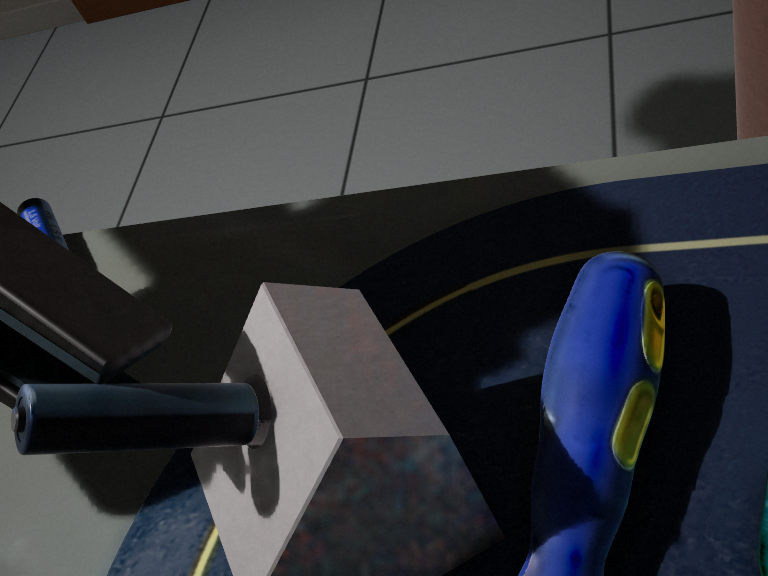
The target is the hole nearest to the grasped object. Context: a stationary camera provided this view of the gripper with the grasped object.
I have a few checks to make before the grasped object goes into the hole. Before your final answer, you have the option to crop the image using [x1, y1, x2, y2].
[0, 226, 350, 576]
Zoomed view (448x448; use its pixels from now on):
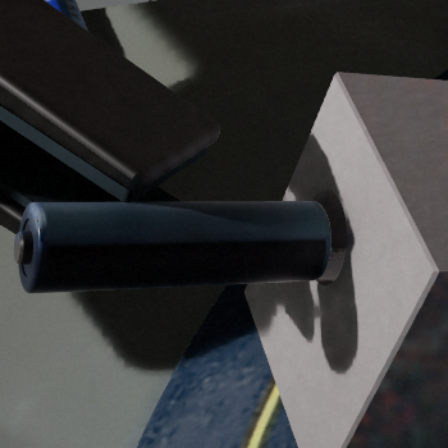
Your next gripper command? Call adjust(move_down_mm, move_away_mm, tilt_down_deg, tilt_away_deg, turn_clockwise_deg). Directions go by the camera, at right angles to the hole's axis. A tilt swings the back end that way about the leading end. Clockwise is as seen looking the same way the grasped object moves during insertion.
adjust(-0.6, 2.1, -1, 0, 0)
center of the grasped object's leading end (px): (316, 240)
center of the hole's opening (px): (325, 237)
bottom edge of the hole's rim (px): (324, 285)
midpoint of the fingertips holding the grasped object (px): (162, 204)
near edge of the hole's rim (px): (347, 236)
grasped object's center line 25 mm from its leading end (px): (178, 243)
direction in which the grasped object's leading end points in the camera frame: [0.82, 0.06, 0.56]
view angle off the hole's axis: 64°
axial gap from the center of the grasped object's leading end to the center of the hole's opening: 2.8 mm
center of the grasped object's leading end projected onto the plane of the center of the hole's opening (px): (330, 240)
